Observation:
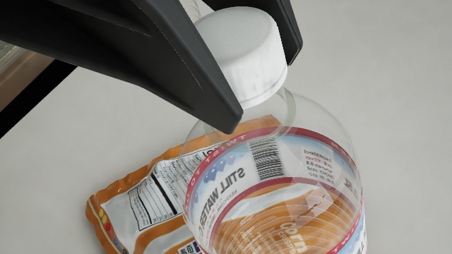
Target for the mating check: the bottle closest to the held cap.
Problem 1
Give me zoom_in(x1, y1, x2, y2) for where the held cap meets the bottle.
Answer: zoom_in(150, 0, 360, 210)
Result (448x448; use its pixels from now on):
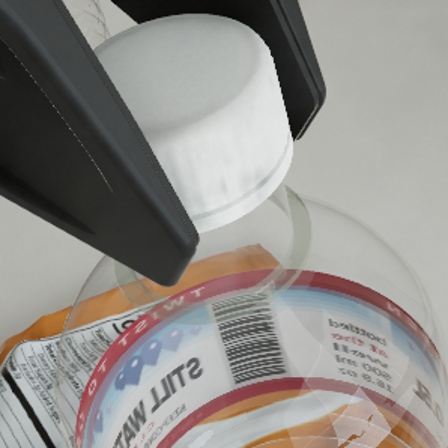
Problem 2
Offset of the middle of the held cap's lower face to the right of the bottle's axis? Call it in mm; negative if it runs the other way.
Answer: 0.3
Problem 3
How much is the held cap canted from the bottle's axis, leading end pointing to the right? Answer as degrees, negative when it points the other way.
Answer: 1
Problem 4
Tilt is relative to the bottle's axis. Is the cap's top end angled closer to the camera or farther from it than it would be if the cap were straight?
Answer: It's angled farther from the camera.
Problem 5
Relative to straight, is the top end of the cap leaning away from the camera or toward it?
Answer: It leans 2 degrees away from the camera.
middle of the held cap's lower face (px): (189, 161)
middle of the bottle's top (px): (209, 239)
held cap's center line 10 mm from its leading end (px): (171, 104)
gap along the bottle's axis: 15.7 mm
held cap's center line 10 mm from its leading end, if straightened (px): (172, 105)
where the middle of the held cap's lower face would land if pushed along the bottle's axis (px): (212, 240)
